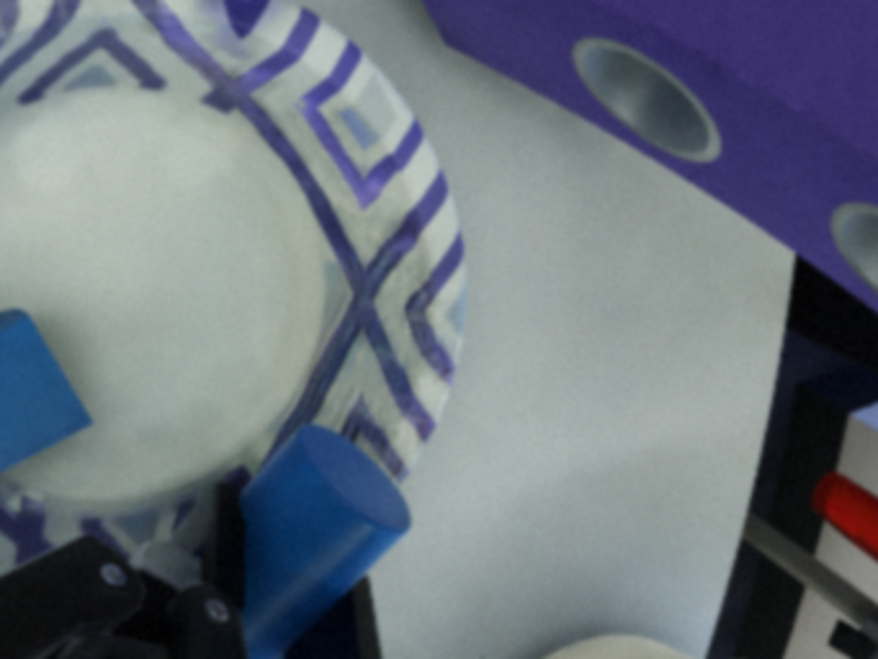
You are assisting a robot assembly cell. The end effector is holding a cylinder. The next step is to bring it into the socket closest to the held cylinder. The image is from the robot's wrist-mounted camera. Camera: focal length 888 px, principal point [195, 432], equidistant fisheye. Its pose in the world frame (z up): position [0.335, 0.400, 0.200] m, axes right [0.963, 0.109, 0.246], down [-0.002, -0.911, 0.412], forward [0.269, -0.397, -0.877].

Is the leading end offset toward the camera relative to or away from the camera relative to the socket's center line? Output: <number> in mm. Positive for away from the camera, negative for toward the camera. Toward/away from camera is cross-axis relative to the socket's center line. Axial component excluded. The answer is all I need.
2.0
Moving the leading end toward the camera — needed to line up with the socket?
yes
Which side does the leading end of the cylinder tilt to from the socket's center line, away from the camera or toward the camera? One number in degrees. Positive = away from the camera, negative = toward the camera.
-13
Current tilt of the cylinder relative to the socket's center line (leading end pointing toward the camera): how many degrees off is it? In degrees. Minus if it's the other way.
13
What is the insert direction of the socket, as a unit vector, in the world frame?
[0.53, 0.85, 0.00]
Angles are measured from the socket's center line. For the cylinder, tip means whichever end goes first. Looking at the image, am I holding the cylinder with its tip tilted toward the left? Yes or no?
No
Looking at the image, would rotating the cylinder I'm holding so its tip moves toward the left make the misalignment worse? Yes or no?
No
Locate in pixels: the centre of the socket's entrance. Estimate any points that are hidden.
[645, 101]
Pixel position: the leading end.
[357, 475]
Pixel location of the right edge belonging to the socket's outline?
[705, 149]
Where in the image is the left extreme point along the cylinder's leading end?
[301, 424]
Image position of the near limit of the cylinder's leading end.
[338, 496]
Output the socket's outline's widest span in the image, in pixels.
154
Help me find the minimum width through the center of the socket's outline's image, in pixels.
58
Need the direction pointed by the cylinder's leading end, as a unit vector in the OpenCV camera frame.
[0.58, -0.70, -0.41]
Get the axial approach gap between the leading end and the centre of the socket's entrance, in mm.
93.0
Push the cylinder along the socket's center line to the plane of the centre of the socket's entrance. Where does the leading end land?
[642, 104]
